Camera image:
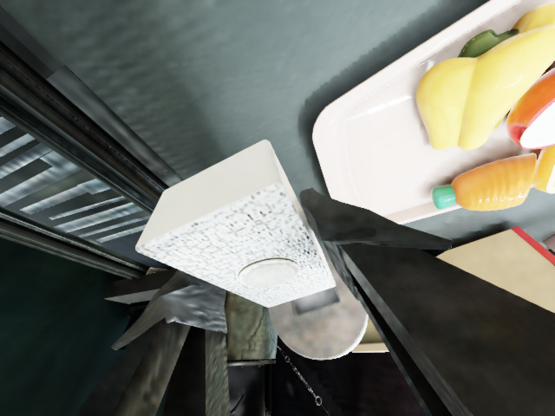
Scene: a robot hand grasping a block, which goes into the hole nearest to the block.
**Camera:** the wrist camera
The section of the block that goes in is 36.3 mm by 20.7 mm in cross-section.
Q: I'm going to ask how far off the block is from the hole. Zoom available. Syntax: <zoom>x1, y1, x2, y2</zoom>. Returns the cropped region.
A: <zoom>140, 90, 420, 370</zoom>
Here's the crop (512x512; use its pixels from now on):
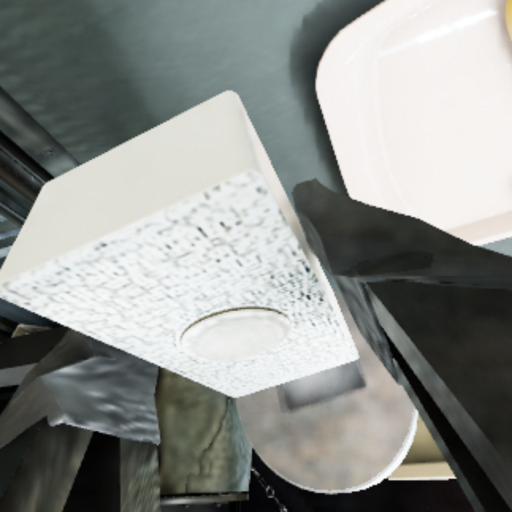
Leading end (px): [285, 342]
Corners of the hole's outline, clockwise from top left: [269, 358], [344, 331], [367, 386], [281, 414]
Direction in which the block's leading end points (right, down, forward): [0.39, 0.61, 0.69]
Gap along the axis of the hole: 0.0654 m
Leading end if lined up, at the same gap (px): [261, 319]
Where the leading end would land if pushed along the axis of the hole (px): [333, 389]
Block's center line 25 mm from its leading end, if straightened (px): [251, 307]
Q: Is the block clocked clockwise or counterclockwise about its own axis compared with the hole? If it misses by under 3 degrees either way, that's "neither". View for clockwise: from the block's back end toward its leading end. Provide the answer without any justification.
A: neither
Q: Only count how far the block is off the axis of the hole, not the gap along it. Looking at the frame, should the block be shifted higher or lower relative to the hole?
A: Higher
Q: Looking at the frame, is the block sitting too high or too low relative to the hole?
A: Too low
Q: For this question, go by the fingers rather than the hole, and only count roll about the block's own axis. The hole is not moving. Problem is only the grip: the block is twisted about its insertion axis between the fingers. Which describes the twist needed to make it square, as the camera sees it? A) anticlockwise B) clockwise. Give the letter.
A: A
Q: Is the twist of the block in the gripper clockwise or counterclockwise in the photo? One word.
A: clockwise
